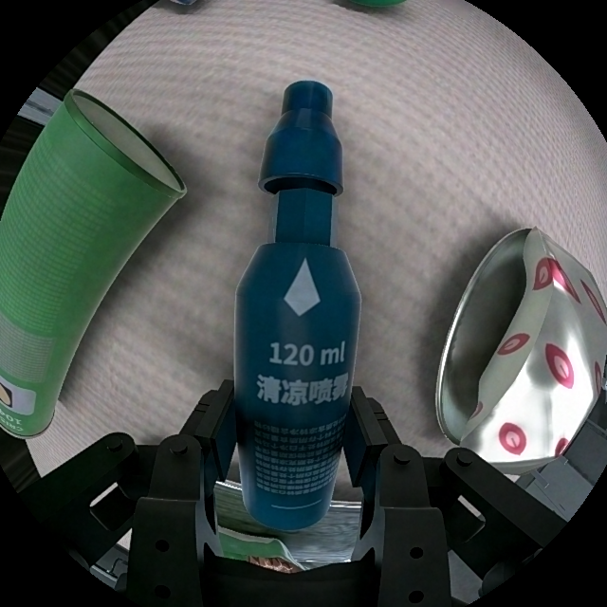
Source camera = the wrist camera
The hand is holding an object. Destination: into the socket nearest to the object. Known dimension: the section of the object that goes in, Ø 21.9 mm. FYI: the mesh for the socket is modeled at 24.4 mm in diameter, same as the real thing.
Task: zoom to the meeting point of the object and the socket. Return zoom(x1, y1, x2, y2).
zoom(130, 140, 430, 440)
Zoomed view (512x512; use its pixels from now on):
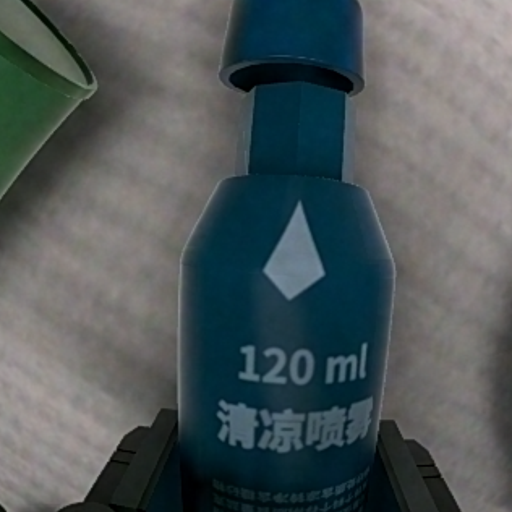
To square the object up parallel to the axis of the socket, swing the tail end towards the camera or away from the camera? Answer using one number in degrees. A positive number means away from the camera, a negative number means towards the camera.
5.8
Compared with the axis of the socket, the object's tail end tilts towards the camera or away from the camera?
towards
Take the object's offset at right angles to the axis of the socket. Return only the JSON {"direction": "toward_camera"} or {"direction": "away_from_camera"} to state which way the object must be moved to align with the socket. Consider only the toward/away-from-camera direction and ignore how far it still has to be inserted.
{"direction": "toward_camera"}
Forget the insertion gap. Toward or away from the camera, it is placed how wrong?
Too far away from the camera
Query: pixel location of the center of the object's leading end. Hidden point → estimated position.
[299, 103]
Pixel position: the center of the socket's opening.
[291, 83]
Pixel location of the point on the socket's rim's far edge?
[290, 99]
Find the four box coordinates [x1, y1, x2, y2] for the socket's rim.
[229, 62, 354, 100]
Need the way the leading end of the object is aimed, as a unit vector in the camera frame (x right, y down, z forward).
[0.07, -0.99, -0.08]
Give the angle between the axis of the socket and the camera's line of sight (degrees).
72.6°
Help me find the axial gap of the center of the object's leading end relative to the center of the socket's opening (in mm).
3 mm
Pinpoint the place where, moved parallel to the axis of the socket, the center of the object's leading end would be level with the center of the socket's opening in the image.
[300, 87]
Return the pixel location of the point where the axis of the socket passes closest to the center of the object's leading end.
[290, 99]
